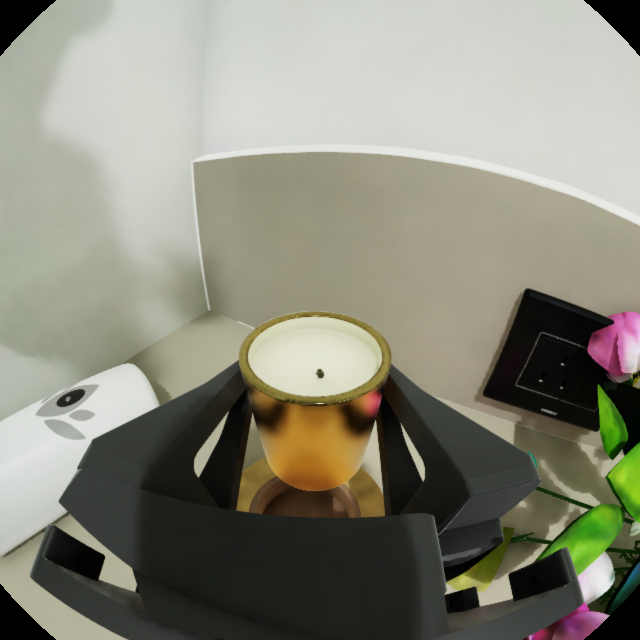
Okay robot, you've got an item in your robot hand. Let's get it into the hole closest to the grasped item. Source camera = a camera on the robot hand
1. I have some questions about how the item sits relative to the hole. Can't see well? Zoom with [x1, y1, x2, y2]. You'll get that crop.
[180, 290, 490, 600]
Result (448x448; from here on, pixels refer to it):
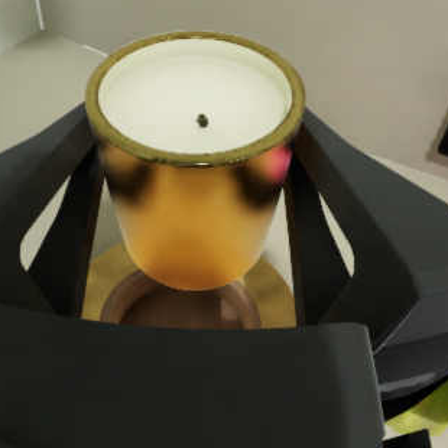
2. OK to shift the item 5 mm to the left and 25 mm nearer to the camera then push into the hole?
Yes. It's already straight, so go ahead.
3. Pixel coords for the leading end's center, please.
(195, 231)
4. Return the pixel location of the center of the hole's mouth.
(179, 326)
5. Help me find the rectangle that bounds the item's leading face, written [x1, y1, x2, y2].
[126, 181, 264, 292]
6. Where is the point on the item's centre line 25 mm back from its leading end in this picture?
(195, 185)
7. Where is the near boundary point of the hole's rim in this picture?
(180, 392)
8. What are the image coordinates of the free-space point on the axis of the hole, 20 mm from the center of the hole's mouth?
(178, 307)
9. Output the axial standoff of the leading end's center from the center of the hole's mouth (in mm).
27 mm
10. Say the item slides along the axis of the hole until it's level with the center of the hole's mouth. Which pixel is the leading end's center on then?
(194, 268)
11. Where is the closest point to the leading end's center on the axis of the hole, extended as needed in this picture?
(178, 298)
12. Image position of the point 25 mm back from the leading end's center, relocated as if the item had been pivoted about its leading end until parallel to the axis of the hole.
(196, 186)
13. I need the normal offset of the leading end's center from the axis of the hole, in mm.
26 mm
